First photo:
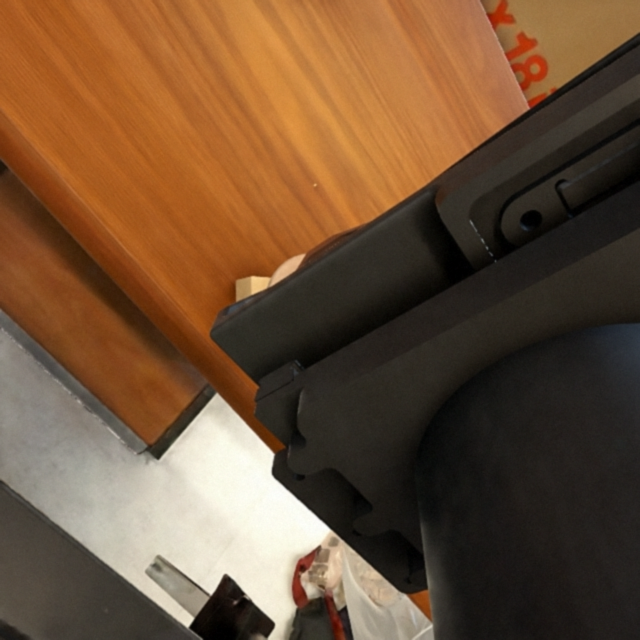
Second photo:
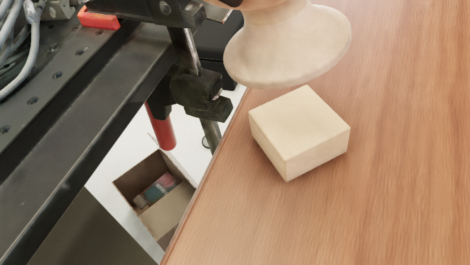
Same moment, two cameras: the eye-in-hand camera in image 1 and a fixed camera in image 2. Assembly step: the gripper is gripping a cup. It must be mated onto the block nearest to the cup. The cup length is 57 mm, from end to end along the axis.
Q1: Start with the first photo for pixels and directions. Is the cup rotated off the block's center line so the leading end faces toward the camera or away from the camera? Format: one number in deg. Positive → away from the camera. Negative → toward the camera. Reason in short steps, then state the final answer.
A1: Leading end at [309, 304]
10 mm back along its center line: [321, 305]
If it were straight, that would be at [324, 301]
The difference has a component of 3.0 px toward the camera
At about 1.97 px/mm, that's 3.0 / 1.97 = 1.5 mm
Its rear end leans asin(1.5 / 10) = 9° that way, so its leading end points away from the camera
Answer: 9
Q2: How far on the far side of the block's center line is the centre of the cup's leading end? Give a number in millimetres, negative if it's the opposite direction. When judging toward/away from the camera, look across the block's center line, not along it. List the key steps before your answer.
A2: The first photo: leading end at [309, 304], block at [279, 308]
The second photo: leading end at [285, 49], block at [296, 118]
Let g be the gap along the axis, d the offset away from the first photo's camera, and s the offset downward in the first photo
s ≈ 0.0 mm
In the first photo it looks 12.3 mm out along the axis: 0.56 g + 0.83 d = 12.3
In the second photo it looks 22.9 mm out along the axis: 0.67 g - 0.56 d - 0.49 s = 22.9
Solving: g = 29.8 mm, d = -5.3 mm
Answer: -5.3
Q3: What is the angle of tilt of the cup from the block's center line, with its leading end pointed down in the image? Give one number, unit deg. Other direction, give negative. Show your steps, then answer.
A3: Leading end at [309, 304]
10 mm back along its center line: [321, 305]
If it were straight, that would be at [324, 301]
The difference has a component of 2.9 px down in the image
At about 2.53 px/mm, that's 2.9 / 2.53 = 1.1 mm
Its rear end leans asin(1.1 / 10) = 6° that way, so its leading end points up in the image
Answer: -6
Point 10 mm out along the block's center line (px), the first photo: [291, 306]
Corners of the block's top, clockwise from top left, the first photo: [251, 275], [304, 279], [305, 339], [252, 340]
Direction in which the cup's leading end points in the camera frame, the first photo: [-0.50, -0.07, 0.86]
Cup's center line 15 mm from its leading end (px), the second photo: [274, 7]
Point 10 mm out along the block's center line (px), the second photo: [296, 100]
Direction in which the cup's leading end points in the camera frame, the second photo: [0.32, 0.66, 0.68]
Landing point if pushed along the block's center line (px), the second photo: [287, 111]
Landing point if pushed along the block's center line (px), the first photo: [269, 310]
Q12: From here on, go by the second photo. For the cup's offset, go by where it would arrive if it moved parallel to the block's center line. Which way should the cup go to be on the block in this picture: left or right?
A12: right
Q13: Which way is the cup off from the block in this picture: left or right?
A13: left
